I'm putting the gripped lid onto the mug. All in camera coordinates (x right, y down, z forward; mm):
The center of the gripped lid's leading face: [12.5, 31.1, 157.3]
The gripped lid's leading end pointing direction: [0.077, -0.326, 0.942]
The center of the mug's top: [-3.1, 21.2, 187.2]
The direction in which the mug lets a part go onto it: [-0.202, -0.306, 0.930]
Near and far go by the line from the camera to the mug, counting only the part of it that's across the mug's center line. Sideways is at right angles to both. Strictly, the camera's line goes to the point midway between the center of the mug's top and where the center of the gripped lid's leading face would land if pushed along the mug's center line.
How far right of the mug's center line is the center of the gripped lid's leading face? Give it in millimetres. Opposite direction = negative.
8.1

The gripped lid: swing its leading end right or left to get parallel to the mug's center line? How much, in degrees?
15.0° left

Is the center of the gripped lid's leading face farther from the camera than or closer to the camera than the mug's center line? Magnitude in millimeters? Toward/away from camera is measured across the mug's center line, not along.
3.8 mm farther
